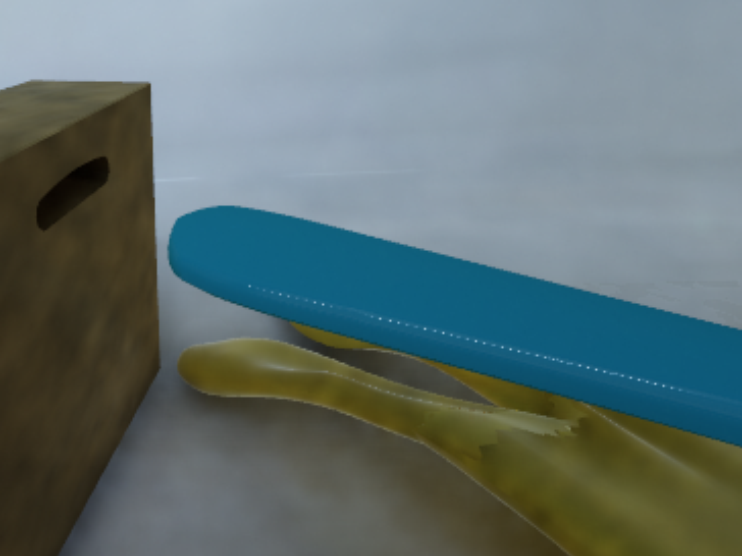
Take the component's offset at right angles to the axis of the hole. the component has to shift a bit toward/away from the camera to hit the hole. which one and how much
toward, 6.3 mm
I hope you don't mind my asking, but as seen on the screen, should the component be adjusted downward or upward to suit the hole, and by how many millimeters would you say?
Upward, 4.5 mm
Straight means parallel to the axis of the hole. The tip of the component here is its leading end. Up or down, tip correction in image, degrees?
Down 4.0°
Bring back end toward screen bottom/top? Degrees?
Toward screen top, 4.0°
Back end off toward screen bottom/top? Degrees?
Toward screen bottom, 4.0°
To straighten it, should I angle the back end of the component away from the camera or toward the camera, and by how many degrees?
Away from the camera, 7.2 degrees
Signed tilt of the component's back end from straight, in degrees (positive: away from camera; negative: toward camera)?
-7.2°
